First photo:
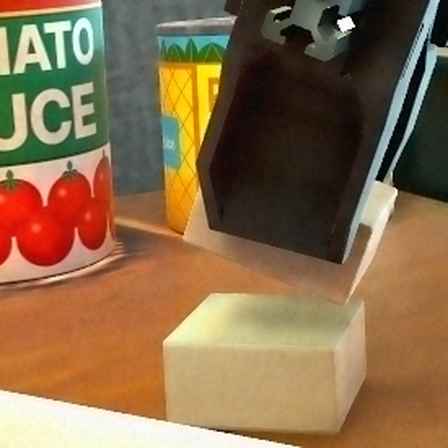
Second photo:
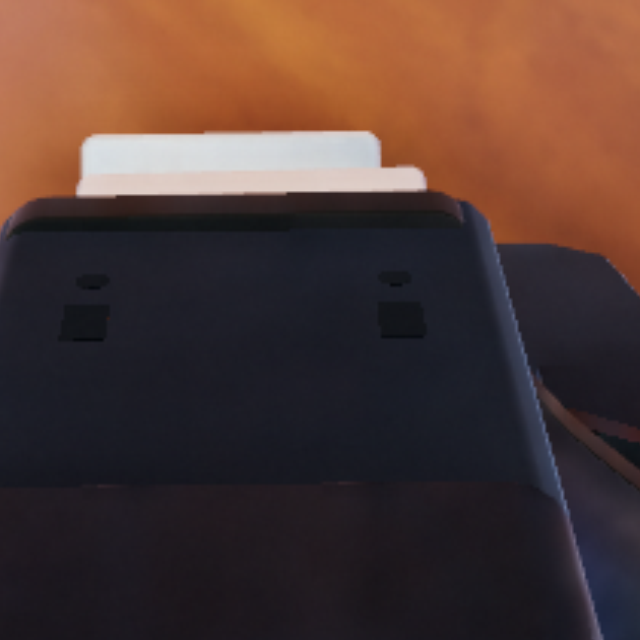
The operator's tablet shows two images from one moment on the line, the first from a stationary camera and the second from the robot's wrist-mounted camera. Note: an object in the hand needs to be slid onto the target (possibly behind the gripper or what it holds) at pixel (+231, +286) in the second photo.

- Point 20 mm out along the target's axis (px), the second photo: [226, 294]
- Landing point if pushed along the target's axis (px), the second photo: [255, 313]
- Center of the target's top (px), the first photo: [267, 317]
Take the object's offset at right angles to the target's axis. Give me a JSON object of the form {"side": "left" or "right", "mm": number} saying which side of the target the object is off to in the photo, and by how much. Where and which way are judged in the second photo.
{"side": "right", "mm": 2.4}
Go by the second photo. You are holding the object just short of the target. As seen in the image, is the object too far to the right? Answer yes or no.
Yes
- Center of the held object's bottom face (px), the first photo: [281, 251]
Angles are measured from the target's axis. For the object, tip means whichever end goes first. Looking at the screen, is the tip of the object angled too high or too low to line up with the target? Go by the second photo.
Too high
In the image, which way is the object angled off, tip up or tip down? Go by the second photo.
Tip up
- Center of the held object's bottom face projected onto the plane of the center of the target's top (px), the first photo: [284, 313]
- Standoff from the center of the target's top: 11.4 mm
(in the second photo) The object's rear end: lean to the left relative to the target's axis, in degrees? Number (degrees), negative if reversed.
-1
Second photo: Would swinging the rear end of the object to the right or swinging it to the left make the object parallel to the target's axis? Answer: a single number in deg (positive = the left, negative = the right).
+1
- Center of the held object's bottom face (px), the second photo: [254, 318]
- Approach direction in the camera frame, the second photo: [-0.01, 0.13, 0.99]
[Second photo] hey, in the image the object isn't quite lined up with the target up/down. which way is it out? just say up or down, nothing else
down
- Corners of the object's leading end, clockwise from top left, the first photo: [179, 242], [228, 201], [372, 259], [344, 308]
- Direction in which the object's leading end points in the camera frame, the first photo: [-0.32, 0.92, 0.22]
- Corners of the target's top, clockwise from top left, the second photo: [79, 133], [381, 130], [386, 442], [78, 446]
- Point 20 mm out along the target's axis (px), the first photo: [262, 206]
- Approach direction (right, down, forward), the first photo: [0.04, 0.99, 0.15]
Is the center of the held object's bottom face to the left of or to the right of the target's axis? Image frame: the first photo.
Right
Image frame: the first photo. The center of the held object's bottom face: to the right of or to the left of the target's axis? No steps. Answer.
Right
